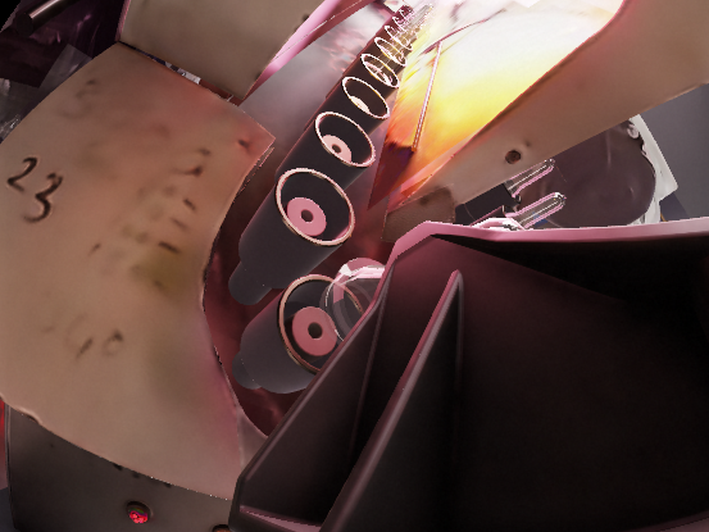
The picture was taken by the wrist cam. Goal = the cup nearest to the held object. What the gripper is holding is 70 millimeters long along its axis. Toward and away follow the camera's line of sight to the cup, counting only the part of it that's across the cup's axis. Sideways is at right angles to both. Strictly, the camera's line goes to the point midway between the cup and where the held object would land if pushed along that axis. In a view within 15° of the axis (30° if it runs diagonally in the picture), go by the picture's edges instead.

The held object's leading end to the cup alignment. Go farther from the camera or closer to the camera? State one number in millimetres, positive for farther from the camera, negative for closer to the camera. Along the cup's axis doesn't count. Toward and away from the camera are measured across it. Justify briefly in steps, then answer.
Leading end at (349, 313), cup at (327, 323)
Gap along the axis ≈ 7.7 mm
Pushed straight in, it lands at (338, 320)
Its miss has a component of 11.2 px farther from the camera
Scale that way ≈ 2.18 px/mm
Offset = 11.2 / 2.18 = 5.1 mm
Answer: -5.1
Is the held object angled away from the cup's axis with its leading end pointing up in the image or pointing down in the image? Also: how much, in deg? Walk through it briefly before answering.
Leading end at (349, 313)
10 mm back along its center line: (367, 306)
If it were straight, that would be at (366, 304)
The difference has a component of 2.1 px down in the image
At about 3.04 px/mm, that's 2.1 / 3.04 = 0.7 mm
Its rear end leans asin(0.7 / 10) = 4° that way, so its leading end points up in the image
Answer: Up, 4°
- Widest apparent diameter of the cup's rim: 94 px
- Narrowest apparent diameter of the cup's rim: 75 px
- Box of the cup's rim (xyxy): [284, 280, 365, 370]
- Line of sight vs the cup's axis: 36°
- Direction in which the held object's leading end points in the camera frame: [-0.70, 0.30, 0.65]
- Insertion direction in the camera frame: [-0.68, 0.37, 0.63]
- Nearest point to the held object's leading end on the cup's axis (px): (338, 317)
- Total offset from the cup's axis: 5.2 mm
